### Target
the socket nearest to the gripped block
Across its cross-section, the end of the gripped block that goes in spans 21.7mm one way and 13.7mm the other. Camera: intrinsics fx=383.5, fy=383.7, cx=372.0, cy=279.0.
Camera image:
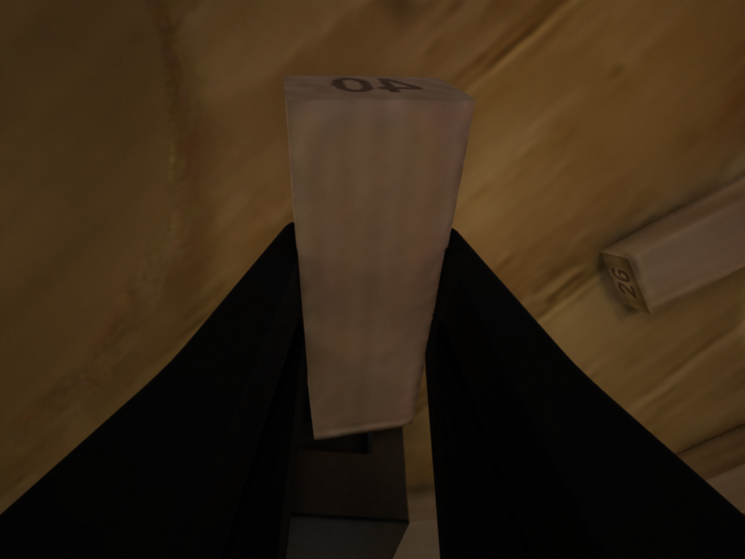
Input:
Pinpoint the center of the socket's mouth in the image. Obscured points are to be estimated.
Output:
[322, 416]

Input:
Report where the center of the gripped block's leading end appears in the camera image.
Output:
[359, 406]

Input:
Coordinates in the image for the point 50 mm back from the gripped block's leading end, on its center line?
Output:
[368, 205]

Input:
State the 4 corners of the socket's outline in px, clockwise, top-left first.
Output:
[278, 383], [373, 391], [372, 454], [263, 446]

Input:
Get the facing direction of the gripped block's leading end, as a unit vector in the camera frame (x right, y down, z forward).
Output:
[-0.05, 0.79, 0.61]

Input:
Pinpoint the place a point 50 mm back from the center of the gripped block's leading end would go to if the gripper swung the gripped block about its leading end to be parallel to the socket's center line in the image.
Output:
[398, 208]

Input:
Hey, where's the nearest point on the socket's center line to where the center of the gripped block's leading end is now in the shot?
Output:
[326, 383]

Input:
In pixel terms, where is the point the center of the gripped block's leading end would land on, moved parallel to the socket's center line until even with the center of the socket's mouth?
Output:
[352, 439]

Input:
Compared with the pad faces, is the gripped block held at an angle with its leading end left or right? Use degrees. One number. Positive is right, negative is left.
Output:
0

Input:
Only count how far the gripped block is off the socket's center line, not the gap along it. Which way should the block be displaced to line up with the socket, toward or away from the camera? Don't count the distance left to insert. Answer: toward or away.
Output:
away

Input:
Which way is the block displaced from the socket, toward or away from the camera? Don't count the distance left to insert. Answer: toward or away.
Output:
toward

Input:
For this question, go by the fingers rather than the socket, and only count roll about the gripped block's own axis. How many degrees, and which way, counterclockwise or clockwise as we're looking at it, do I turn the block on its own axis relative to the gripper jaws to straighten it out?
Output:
10 degrees clockwise

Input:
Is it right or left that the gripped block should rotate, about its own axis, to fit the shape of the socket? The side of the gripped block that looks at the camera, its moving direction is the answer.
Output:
left

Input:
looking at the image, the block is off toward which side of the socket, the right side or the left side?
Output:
the right side

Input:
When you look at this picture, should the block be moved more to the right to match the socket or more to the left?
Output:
left

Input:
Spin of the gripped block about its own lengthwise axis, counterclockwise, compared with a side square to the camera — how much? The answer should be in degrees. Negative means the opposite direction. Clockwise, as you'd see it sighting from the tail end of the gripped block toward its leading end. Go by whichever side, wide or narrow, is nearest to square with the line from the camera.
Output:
12

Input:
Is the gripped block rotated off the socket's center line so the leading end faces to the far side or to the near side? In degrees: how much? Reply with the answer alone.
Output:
0 degrees

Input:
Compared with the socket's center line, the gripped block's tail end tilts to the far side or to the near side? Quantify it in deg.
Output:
0 degrees
